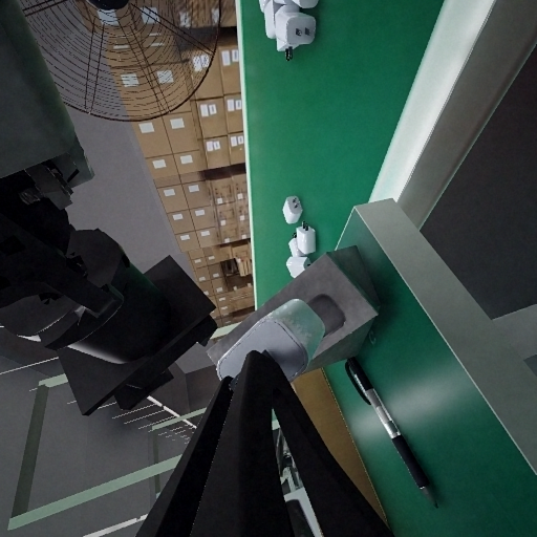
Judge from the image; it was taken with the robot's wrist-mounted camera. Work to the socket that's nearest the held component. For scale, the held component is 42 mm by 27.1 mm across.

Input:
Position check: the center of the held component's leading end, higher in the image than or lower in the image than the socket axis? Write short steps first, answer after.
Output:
Leading end at (288, 334), socket at (315, 321)
Gap along the axis ≈ 76.7 mm
Pushed straight in, it lands at (312, 306)
Its miss has a component of 14.8 px up in the image
Scale that way ≈ 1.16 px/mm
Offset = 14.8 / 1.16 = 12.8 mm
Answer: Higher
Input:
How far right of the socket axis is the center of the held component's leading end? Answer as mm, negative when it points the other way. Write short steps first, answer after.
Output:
Leading end at (288, 334), socket at (315, 321)
Gap along the axis ≈ 76.7 mm
Pushed straight in, it lands at (312, 306)
Its miss has a component of 2.7 px left
Scale that way ≈ 1.18 px/mm
Offset = 2.7 / 1.18 = 2.3 mm
Answer: -2.3
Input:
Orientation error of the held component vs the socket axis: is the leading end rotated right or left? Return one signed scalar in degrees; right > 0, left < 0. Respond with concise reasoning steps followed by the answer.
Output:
Leading end at (288, 334)
30 mm back along its center line: (269, 353)
If it were straight, that would be at (270, 354)
The difference has a component of 0.9 px left
At about 2.05 px/mm, that's 0.9 / 2.05 = 0.4 mm
Its tail end leans asin(0.4 / 30) = 1° that way, so its leading end points right
Answer: 1
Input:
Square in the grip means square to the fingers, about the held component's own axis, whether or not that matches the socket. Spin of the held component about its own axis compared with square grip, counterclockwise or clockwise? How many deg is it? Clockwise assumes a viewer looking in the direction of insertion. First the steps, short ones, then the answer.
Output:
Across its leading end, its midline runs from (272, 316) to (304, 353)
Square in the fingers, that would run from (274, 315) to (302, 354)
So it's rolled about 6° counterclockwise
Answer: 6° counterclockwise
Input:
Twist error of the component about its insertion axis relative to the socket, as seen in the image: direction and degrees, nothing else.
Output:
counterclockwise 5°
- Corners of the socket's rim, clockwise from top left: (282, 321), (324, 289), (350, 321), (306, 352)
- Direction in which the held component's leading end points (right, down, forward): [0.36, -0.07, 0.93]
